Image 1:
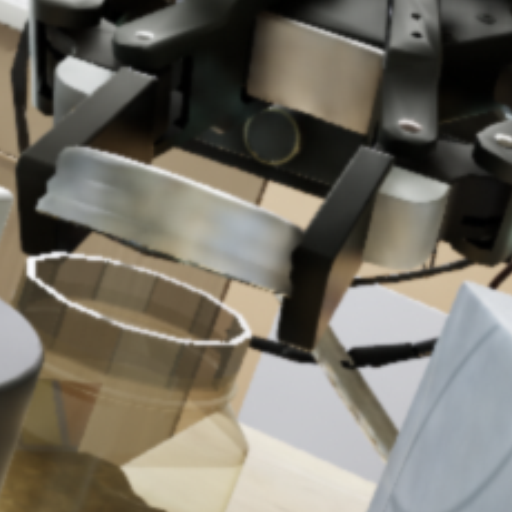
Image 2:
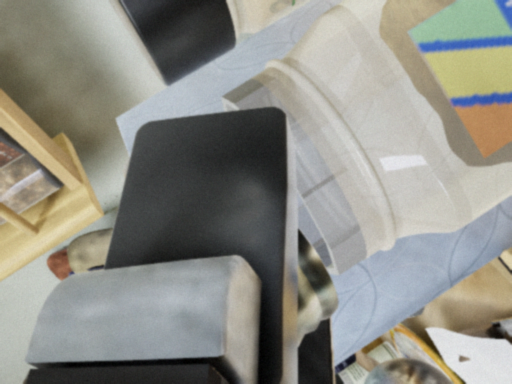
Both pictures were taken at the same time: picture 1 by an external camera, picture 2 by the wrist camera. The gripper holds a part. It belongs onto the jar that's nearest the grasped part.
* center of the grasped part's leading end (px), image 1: (168, 256)
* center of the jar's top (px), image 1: (142, 297)
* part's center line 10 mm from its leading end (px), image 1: (188, 201)
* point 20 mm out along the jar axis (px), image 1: (182, 186)
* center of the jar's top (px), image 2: (277, 187)
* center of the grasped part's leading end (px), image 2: (248, 220)
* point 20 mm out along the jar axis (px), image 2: (183, 247)
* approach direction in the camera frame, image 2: [0.84, -0.53, 0.08]
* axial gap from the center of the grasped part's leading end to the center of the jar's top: 7.7 mm
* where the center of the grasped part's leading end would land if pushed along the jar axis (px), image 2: (283, 197)
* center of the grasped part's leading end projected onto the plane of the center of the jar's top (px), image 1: (153, 298)

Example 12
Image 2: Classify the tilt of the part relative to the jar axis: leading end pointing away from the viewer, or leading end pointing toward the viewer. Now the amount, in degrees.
10.9 degrees away

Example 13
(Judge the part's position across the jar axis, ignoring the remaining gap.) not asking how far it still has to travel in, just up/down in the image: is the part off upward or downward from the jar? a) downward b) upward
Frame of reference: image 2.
a

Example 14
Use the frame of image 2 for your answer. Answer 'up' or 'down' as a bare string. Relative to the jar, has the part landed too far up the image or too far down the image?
down

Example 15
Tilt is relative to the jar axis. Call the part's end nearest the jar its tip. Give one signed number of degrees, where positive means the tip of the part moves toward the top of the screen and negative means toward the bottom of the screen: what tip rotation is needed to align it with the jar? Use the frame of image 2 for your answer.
-8.7

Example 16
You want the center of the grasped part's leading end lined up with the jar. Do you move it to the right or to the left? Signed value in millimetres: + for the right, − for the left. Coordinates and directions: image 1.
-1.7
